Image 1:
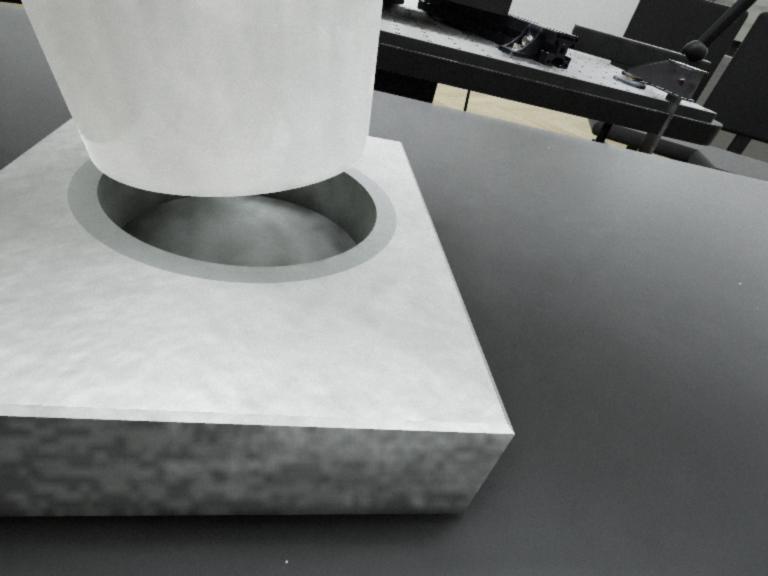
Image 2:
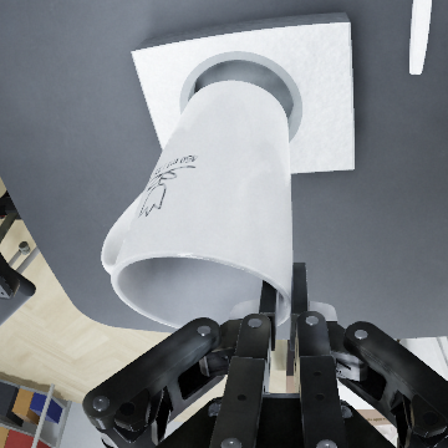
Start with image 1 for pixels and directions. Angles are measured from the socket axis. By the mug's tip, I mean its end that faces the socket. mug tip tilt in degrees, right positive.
9
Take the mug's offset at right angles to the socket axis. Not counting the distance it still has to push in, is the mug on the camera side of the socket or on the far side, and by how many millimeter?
On the far side, 2.3 mm.
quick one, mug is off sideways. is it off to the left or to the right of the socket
to the left
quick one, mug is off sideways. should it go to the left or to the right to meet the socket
to the right
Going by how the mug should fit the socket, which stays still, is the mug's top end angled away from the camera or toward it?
The top end is angled 3 degrees away from the camera.
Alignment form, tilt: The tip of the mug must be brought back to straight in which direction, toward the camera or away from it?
The tip must be brought back 3° away from the camera.
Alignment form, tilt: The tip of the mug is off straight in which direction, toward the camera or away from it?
The tip is off straight by 3° toward the camera.
